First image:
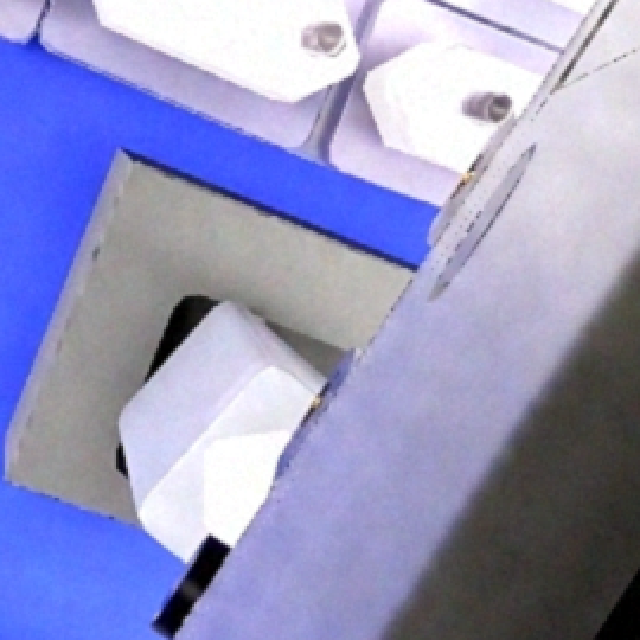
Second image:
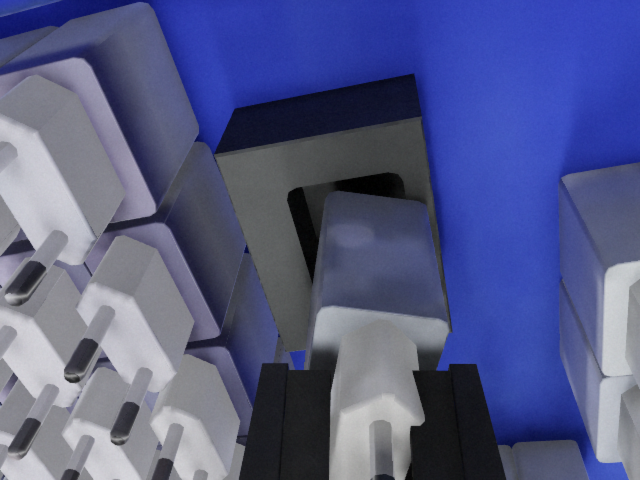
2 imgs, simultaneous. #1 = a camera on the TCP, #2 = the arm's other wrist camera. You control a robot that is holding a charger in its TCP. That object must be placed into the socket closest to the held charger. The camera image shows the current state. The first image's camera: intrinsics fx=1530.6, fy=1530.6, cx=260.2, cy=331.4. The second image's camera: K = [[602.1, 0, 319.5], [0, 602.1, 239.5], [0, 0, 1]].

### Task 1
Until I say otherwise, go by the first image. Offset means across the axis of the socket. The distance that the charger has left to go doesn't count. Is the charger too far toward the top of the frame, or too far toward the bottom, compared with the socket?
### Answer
Too far toward the bottom
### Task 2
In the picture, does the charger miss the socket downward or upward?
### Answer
It misses downward in the picture.
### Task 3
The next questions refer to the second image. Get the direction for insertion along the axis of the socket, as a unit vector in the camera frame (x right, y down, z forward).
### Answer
[0.07, -0.58, 0.82]
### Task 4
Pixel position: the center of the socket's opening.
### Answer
[357, 248]
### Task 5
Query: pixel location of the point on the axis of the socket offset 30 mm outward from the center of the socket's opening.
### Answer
[355, 330]
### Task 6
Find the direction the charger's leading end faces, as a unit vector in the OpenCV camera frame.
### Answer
[0.05, -0.57, 0.82]
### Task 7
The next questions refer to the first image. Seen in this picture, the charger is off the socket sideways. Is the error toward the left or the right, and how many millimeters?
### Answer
Toward the left, 2.0 mm
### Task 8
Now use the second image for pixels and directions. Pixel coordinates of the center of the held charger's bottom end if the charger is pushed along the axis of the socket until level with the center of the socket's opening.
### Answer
[365, 252]
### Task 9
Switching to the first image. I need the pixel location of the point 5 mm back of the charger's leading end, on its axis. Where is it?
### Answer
[270, 449]
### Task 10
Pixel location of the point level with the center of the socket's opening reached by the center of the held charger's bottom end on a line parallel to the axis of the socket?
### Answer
[263, 436]
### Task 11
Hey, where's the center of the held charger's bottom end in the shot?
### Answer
[265, 439]
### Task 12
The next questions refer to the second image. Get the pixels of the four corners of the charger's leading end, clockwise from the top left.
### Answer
[326, 187], [429, 200], [399, 316], [309, 305]
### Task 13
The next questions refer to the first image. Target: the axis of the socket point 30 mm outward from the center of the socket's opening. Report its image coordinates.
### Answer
[315, 486]
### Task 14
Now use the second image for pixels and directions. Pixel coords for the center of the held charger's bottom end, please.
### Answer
[365, 256]
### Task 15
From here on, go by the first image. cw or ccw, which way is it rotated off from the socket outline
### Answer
cw
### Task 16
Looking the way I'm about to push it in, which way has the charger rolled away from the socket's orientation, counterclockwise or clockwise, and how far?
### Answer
Clockwise, 19.9°.
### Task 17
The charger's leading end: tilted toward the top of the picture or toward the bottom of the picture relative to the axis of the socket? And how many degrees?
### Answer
1.1° up
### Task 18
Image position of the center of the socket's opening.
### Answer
[277, 429]
